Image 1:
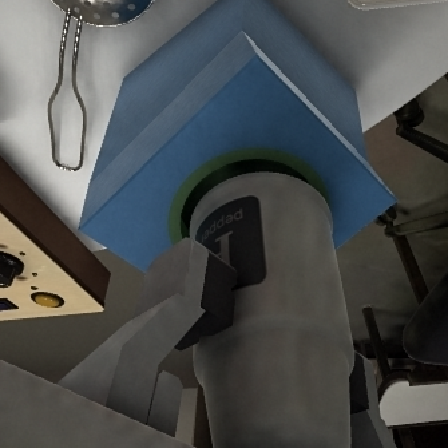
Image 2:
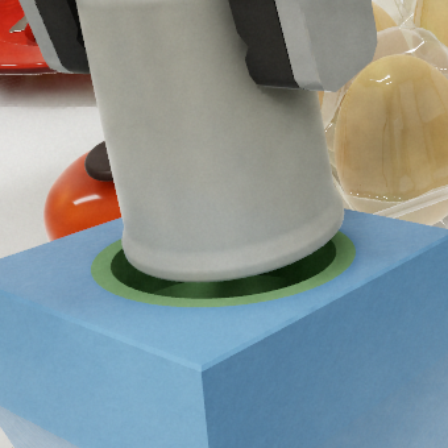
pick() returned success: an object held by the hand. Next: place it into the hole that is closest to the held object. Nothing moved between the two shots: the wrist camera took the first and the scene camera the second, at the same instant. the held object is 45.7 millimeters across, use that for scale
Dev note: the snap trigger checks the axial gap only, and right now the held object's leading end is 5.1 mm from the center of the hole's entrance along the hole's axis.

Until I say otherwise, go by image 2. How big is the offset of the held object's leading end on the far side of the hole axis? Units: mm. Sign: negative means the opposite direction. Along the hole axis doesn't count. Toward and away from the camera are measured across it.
1
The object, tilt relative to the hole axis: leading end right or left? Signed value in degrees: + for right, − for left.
6
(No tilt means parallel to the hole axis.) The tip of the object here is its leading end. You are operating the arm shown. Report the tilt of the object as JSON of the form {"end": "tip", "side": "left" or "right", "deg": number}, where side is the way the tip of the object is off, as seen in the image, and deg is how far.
{"end": "tip", "side": "right", "deg": 6}
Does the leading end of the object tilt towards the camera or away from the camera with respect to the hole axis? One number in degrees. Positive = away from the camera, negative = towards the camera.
6
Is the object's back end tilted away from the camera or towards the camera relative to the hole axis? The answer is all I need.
towards
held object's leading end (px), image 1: (260, 228)
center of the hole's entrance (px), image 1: (250, 221)
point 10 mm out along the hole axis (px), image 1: (255, 239)
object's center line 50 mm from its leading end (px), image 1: (274, 366)
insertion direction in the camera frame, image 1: [-0.14, -0.50, 0.86]
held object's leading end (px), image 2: (234, 229)
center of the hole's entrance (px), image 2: (224, 254)
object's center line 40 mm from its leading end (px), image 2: (195, 32)
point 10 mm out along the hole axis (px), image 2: (220, 208)
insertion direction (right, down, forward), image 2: [0.05, 0.91, 0.41]
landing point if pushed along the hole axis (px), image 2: (236, 252)
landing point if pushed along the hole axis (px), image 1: (258, 219)
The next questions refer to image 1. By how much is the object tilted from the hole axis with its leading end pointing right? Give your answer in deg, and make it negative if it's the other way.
8
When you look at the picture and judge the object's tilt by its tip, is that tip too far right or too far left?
The tip is too far right.
